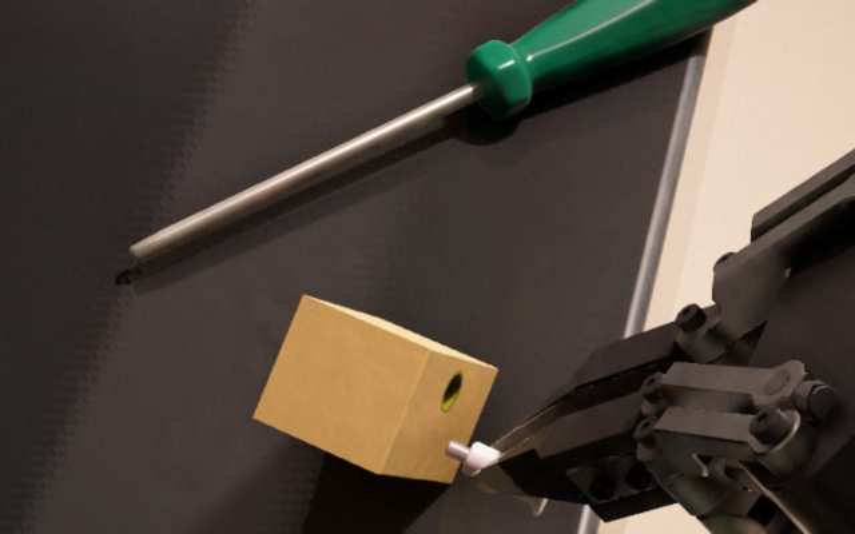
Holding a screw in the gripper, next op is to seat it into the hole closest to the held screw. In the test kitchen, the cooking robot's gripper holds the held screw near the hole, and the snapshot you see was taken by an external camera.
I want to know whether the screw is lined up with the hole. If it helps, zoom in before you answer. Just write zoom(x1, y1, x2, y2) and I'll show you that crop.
zoom(350, 314, 570, 534)
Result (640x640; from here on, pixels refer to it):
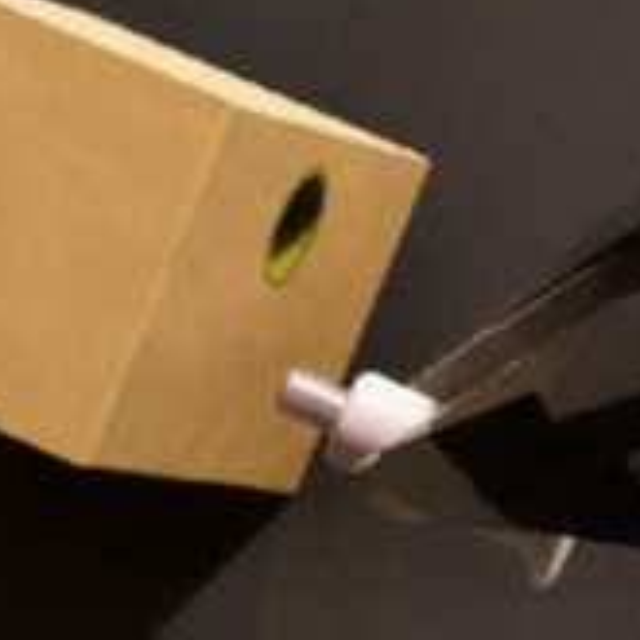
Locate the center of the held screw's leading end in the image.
(280, 386)
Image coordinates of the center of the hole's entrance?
(296, 226)
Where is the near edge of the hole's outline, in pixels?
(280, 218)
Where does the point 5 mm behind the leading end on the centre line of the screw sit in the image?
(343, 414)
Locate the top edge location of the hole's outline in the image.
(318, 175)
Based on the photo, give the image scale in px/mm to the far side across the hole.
4.5
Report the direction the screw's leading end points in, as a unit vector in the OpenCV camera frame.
[-0.91, -0.40, 0.14]
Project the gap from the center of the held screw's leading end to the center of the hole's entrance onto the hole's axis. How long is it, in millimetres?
4.0 mm
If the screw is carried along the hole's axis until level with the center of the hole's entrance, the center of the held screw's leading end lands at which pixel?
(233, 365)
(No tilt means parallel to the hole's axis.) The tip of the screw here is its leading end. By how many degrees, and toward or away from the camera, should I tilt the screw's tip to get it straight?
13 degrees, away from the camera.
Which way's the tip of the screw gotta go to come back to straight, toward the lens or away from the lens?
Away
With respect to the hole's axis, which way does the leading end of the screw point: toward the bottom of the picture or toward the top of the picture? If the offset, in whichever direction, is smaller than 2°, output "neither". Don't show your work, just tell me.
neither
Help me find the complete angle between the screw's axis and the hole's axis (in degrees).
13
